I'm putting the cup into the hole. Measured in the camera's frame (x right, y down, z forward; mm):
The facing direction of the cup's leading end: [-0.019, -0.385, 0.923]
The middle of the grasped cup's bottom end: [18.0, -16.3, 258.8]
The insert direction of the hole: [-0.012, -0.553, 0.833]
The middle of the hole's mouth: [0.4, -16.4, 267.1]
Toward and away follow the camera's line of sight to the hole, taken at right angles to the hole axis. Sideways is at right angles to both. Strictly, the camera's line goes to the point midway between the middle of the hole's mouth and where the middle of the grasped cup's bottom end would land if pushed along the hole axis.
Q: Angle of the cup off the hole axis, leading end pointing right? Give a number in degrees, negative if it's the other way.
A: -1
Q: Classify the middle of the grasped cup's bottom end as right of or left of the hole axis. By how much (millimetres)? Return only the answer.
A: Right, 17.9 mm
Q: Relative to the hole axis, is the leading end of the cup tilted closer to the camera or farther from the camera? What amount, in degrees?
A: Farther, 11°
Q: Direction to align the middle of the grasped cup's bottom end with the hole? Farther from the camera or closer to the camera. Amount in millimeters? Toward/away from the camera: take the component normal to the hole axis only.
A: Farther, 2.9 mm
